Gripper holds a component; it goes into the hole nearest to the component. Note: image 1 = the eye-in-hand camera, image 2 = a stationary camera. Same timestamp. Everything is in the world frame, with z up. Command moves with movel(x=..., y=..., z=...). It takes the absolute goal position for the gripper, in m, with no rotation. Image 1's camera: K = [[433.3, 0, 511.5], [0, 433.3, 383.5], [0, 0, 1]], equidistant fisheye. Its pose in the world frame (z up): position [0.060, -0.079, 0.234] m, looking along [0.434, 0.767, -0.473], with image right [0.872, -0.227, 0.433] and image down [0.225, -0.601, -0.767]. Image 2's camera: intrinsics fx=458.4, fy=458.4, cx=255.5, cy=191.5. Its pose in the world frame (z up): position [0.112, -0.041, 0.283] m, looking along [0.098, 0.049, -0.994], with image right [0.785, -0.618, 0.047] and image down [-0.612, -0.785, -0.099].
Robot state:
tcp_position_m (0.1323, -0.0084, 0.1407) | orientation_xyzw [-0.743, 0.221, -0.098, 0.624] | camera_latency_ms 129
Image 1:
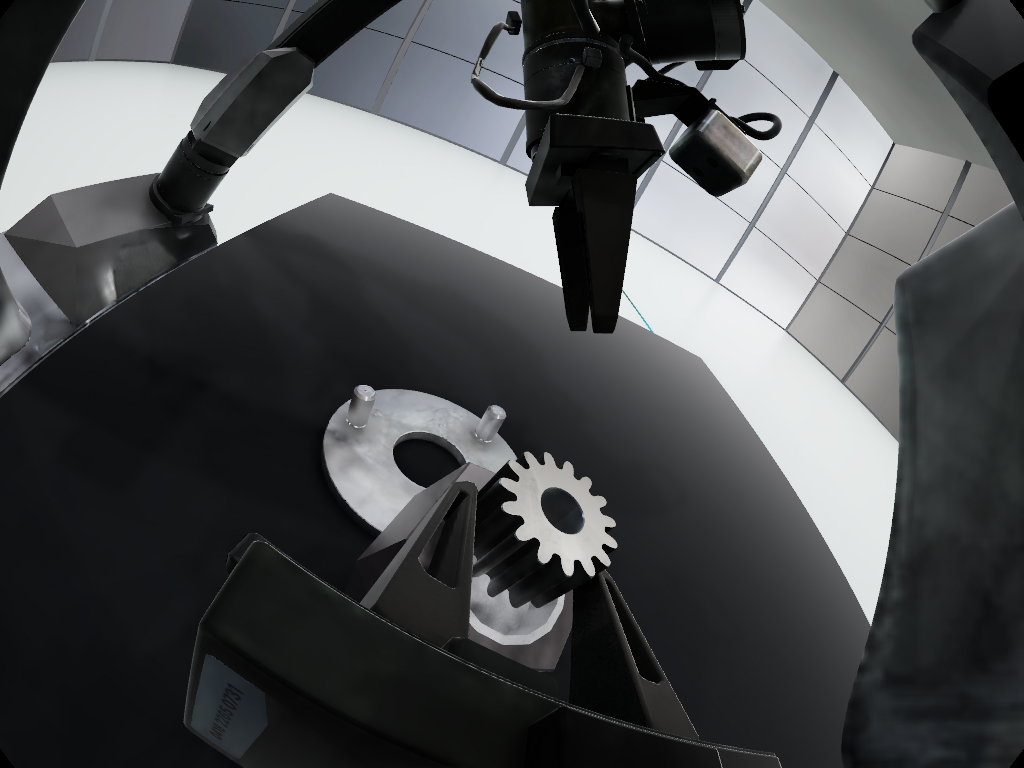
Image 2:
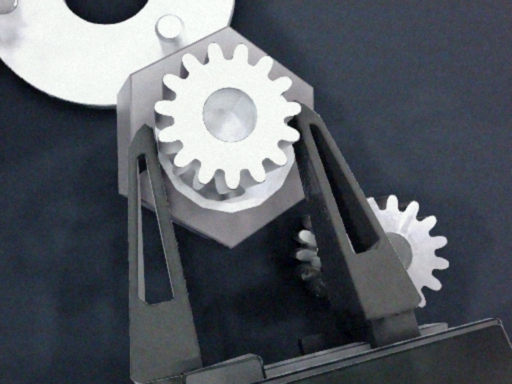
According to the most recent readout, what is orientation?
[-0.743, 0.221, -0.098, 0.624]
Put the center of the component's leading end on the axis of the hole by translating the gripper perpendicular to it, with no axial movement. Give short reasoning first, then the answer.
Now at (0.1323, -0.0084, 0.1407)
Move by (0.0040, -0.0044, -0.0023)
x: 0.1323 + 0.0040 = 0.1363
y: -0.0084 - 0.0044 = -0.0128
z: 0.1407 - 0.0023 = 0.1384
So: movel(x=0.1363, y=-0.0128, z=0.1384)
